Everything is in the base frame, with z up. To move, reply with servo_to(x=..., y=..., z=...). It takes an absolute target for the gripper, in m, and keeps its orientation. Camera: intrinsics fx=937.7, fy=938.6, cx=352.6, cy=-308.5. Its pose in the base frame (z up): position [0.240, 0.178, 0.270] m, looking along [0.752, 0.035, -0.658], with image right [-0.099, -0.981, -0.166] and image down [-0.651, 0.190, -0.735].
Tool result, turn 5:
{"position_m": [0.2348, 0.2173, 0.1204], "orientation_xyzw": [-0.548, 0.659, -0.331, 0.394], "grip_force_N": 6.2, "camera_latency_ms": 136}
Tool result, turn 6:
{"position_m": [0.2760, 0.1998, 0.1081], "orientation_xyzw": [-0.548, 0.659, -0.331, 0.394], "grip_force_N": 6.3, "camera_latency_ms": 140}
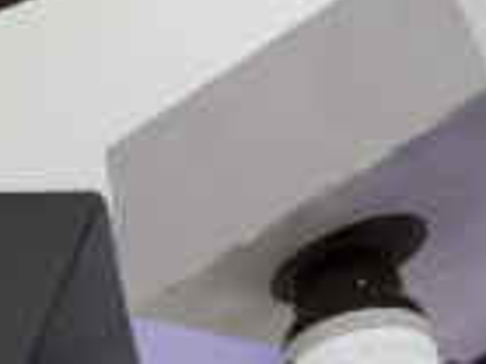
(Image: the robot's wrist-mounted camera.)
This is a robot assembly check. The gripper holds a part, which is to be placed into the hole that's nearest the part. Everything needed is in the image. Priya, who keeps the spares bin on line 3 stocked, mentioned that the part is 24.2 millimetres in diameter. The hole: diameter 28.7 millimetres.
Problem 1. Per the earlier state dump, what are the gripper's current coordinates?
[0.2760, 0.1998, 0.1081]
